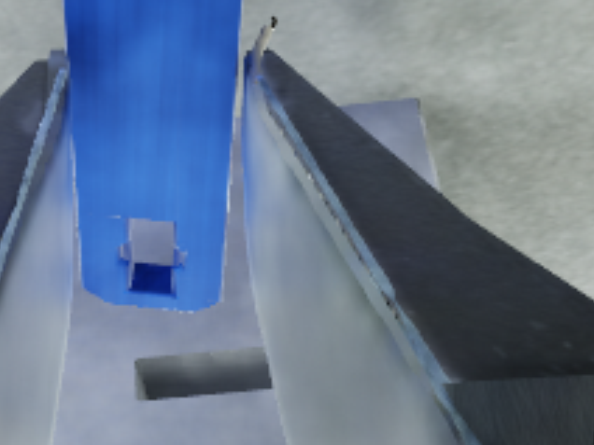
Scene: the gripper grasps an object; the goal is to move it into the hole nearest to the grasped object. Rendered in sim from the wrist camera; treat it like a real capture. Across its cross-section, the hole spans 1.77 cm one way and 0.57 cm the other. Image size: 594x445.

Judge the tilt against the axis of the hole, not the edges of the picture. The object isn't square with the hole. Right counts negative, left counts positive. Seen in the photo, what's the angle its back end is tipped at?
-7°
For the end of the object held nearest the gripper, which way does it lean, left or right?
right
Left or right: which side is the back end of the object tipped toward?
Right
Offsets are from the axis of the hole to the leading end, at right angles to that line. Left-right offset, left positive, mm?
4.3 mm
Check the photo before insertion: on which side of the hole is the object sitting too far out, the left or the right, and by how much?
The left, 4.3 mm
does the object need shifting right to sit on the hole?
yes
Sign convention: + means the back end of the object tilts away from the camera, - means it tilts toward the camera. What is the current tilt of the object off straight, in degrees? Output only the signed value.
-3
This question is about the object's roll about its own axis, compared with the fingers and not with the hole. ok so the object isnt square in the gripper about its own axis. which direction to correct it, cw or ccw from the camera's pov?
ccw
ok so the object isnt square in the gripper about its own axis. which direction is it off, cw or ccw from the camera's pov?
cw
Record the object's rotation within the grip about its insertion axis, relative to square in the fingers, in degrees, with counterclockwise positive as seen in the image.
-8°
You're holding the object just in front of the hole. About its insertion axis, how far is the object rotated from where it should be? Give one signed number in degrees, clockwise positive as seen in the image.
+9°
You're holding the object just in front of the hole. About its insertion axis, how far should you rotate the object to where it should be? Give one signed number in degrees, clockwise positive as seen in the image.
-9°
